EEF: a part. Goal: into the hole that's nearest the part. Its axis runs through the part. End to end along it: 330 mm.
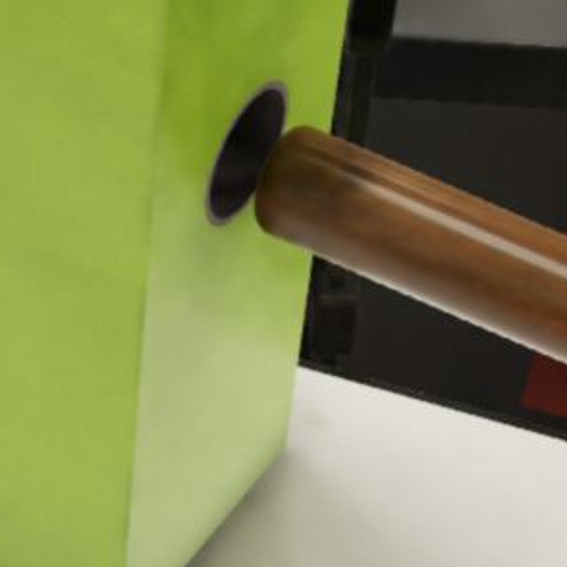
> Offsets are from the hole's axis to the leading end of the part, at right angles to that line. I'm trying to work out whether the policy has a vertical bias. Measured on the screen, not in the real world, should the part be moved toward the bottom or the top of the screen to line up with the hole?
Top
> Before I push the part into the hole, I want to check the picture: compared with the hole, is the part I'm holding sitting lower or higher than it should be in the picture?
lower
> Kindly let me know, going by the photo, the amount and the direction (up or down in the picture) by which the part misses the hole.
Down, 0.8 mm
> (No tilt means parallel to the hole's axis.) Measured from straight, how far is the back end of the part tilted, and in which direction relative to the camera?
3°, toward the camera
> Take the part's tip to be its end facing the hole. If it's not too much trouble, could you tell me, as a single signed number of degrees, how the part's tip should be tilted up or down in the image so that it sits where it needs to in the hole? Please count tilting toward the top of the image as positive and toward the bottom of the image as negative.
+2°
